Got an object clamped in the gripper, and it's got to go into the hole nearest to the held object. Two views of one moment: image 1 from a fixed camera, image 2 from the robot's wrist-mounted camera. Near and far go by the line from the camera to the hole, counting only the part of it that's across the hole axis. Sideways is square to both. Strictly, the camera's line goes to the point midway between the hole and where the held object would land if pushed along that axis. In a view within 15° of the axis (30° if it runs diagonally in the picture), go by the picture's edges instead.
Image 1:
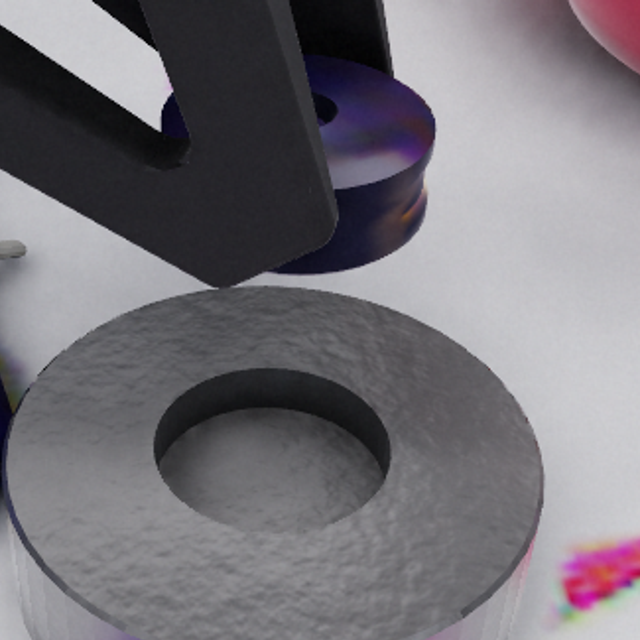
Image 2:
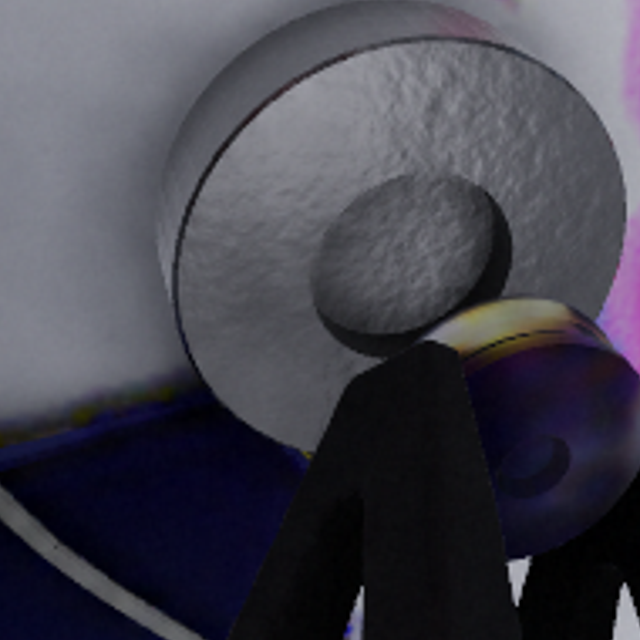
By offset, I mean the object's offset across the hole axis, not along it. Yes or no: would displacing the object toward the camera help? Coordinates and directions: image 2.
No

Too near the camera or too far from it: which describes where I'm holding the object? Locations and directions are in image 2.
Too near the camera.

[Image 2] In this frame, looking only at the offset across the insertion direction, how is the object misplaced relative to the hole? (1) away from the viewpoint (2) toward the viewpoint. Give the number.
2

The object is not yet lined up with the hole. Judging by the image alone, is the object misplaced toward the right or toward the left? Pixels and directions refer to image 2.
Toward the left

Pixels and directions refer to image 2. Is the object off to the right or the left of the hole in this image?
The left

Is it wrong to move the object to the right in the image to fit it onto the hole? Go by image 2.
No
